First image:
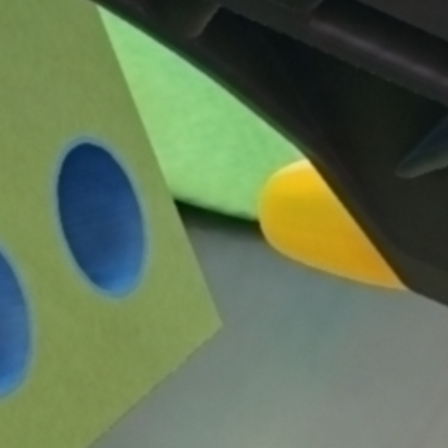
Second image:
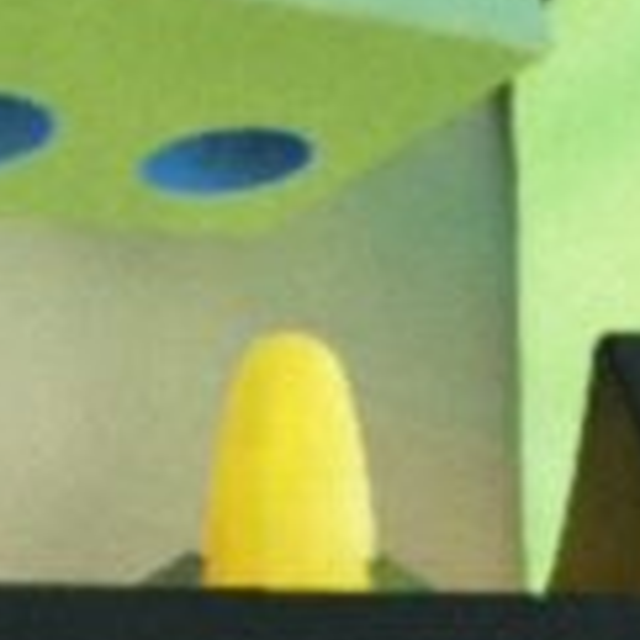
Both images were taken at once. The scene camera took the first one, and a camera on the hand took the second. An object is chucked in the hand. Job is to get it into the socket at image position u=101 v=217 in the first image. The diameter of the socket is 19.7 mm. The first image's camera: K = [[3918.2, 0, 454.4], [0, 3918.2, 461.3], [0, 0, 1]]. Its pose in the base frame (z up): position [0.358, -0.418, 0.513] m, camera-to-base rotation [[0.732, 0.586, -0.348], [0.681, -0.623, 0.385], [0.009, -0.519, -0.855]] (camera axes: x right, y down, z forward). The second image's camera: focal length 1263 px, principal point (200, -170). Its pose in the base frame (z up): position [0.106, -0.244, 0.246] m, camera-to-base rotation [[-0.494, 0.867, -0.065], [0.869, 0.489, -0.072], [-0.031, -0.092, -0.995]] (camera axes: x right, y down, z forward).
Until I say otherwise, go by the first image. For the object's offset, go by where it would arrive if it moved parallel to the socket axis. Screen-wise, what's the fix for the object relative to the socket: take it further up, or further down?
Take it further up on the screen.
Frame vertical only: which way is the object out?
Toward the bottom
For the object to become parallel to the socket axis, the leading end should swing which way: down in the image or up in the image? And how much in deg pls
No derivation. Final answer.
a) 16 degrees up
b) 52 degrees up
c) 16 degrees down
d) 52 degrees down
c
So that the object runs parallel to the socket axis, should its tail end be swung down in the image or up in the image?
Up
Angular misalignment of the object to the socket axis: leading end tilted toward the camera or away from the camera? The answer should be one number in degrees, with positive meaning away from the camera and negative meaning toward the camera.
-4
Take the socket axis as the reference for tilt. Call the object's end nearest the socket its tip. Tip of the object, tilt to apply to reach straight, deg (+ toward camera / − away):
-4°
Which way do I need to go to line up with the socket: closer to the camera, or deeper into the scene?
Closer to the camera.
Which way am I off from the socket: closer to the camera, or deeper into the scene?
Deeper into the scene.
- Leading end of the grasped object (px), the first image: (263, 208)
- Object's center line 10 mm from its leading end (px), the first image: (334, 212)
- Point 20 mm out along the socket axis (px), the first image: (231, 183)
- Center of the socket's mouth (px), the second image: (227, 162)
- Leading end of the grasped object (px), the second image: (290, 333)
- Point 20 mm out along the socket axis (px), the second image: (249, 339)
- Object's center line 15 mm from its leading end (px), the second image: (288, 476)
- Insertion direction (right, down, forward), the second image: [-0.11, -0.81, 0.58]
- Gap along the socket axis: 17 mm
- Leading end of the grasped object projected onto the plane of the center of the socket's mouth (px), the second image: (269, 189)
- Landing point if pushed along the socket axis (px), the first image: (153, 236)
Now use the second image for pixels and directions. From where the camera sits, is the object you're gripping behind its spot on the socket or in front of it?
Behind
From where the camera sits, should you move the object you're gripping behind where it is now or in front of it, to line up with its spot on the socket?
In front
